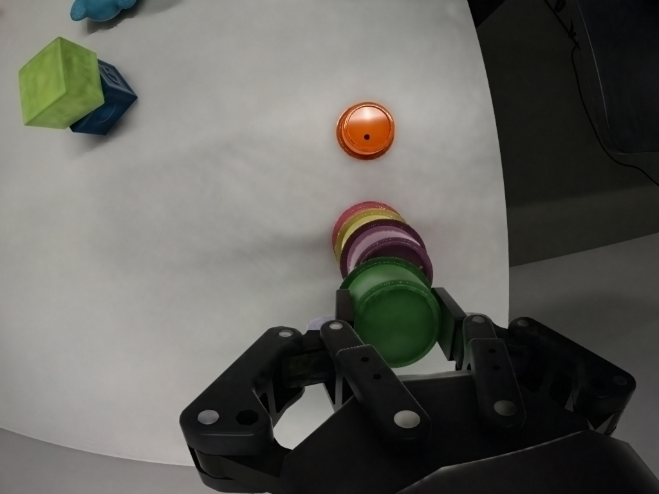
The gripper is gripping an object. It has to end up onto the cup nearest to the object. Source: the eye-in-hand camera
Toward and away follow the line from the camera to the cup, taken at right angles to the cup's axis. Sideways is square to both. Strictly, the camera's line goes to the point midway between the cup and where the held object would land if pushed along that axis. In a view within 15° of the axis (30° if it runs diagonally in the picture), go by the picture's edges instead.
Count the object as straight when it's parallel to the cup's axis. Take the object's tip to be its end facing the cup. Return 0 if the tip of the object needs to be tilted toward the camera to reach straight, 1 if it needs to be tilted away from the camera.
0
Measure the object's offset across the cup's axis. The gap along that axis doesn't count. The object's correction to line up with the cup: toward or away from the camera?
Toward
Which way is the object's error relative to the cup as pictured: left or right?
Left
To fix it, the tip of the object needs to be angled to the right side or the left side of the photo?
It needs to be angled to the right side.
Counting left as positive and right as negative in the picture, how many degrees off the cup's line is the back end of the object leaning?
-3°
